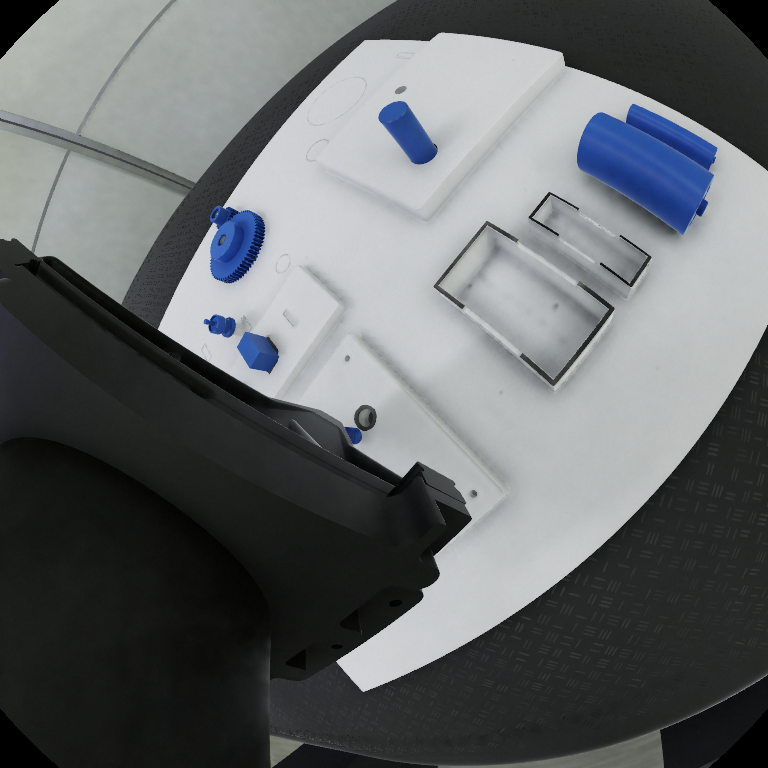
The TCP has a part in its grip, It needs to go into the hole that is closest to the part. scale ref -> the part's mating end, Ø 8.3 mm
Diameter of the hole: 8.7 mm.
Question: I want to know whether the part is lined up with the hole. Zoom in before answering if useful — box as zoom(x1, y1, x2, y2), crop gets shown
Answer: zoom(300, 400, 400, 500)
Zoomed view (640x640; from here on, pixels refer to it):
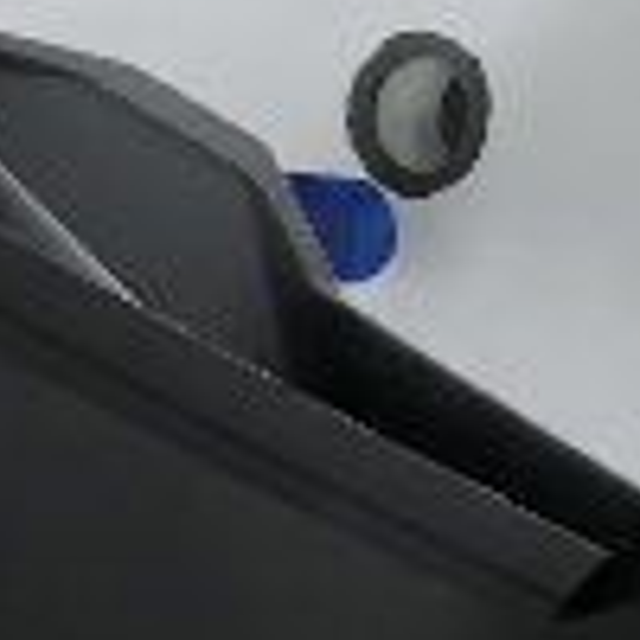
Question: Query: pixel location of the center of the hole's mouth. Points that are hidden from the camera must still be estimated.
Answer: x=417, y=114
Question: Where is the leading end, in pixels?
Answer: x=351, y=231
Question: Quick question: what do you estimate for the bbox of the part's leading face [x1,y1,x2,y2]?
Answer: [306, 177, 397, 285]
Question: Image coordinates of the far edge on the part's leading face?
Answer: x=305, y=231
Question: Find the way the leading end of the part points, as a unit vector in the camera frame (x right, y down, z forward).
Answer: [0.47, 0.15, 0.87]
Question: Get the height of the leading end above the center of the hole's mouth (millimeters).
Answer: 3.1
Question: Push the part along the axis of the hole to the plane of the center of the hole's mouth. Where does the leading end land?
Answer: x=374, y=230
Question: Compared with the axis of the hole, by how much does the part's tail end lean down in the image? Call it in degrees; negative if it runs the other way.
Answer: -3
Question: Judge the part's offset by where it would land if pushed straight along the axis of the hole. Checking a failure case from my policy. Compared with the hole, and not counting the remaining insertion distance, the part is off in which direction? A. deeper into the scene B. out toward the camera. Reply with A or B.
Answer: A
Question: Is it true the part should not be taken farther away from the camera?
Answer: Yes
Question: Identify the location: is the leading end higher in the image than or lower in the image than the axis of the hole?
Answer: lower
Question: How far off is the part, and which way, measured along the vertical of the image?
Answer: 8.8 mm toward the bottom
